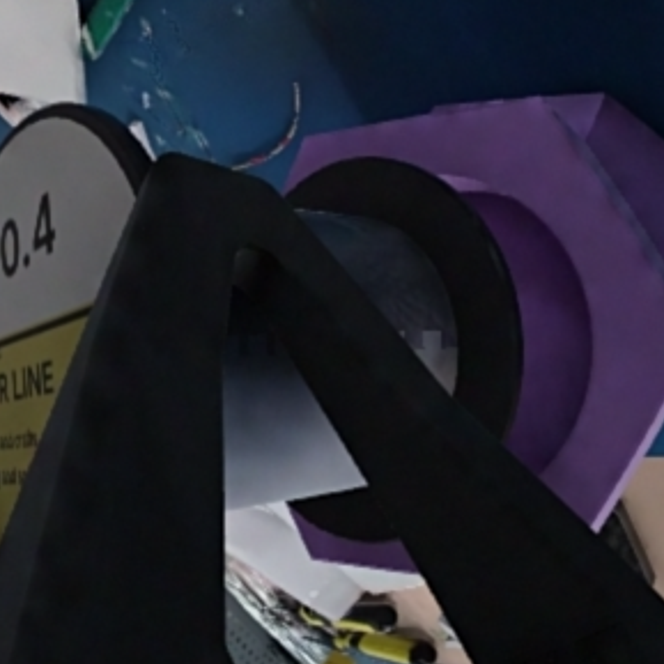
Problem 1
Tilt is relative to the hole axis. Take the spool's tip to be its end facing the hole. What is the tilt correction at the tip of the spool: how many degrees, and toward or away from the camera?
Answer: 15° away from the camera

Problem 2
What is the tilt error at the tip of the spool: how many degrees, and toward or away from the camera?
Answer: 15° toward the camera

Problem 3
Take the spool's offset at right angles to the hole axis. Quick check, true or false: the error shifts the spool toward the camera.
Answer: True
